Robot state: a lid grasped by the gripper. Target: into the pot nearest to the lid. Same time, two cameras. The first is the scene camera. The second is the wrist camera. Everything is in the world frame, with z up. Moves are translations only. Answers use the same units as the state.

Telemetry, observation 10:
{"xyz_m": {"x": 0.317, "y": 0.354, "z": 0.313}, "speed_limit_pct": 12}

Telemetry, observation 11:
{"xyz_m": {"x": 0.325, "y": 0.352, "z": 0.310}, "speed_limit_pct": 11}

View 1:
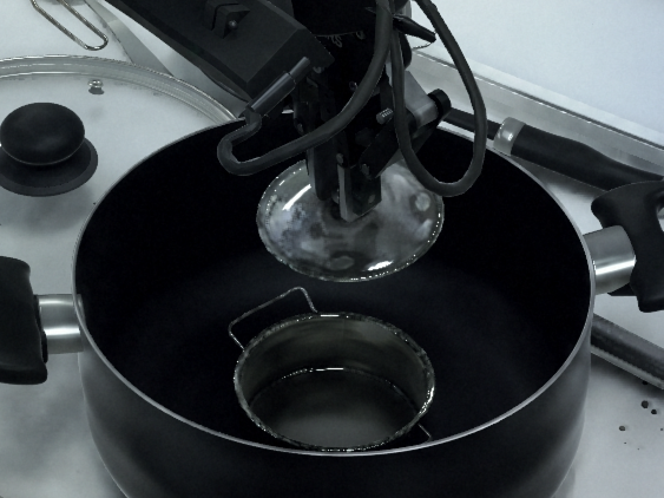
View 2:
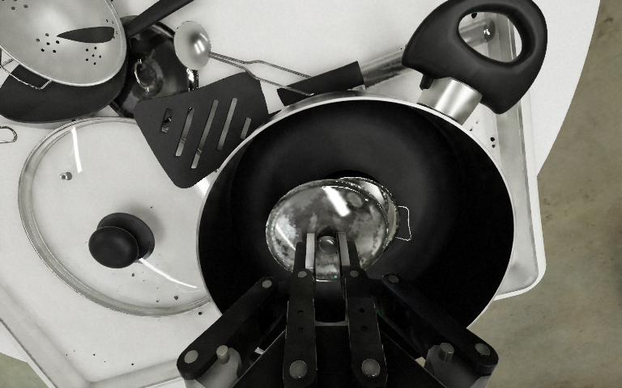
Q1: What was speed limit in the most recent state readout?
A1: 11%
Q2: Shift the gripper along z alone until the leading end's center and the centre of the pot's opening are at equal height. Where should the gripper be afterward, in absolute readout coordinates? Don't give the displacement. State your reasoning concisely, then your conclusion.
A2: Now at {"x": 0.325, "y": 0.352, "z": 0.310}
Move by {"x": 0.000, "y": 0.000, "z": -0.005}
x: 0.325 + 0.000 = 0.325
y: 0.352 + 0.000 = 0.352
z: 0.310 - 0.005 = 0.305
Answer: {"x": 0.325, "y": 0.352, "z": 0.305}
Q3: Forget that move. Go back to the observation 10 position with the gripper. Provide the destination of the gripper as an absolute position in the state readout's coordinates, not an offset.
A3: {"x": 0.317, "y": 0.354, "z": 0.313}
